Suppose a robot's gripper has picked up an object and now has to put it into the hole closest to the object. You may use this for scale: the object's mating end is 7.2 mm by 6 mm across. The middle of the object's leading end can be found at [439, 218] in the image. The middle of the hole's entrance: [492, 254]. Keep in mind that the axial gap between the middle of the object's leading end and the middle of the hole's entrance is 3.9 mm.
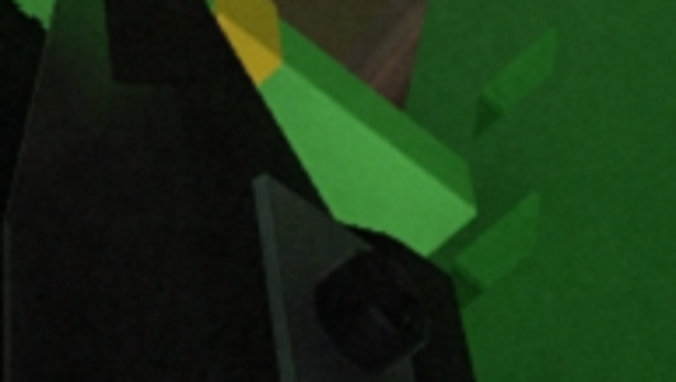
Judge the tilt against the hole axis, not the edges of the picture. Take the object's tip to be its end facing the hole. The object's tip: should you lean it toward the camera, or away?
toward
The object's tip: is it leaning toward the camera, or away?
away
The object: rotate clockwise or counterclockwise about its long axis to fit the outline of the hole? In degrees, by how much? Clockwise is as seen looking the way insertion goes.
5.1° clockwise
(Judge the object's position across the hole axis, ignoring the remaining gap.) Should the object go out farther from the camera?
No
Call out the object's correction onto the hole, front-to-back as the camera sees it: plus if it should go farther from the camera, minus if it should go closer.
-2 mm
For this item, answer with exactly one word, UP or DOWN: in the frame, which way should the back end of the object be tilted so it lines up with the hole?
UP
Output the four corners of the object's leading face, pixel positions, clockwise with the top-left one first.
[398, 221], [469, 160], [482, 214], [408, 277]
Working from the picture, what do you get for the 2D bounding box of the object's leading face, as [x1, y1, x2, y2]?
[398, 160, 482, 277]
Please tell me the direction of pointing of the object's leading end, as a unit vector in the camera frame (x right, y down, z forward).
[0.74, 0.60, 0.30]
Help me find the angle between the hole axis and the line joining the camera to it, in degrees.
70.4
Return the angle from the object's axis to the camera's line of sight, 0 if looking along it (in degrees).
58.7
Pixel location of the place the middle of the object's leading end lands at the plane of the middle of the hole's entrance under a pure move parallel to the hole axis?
[479, 253]
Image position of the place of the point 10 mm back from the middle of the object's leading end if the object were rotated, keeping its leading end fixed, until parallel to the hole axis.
[333, 126]
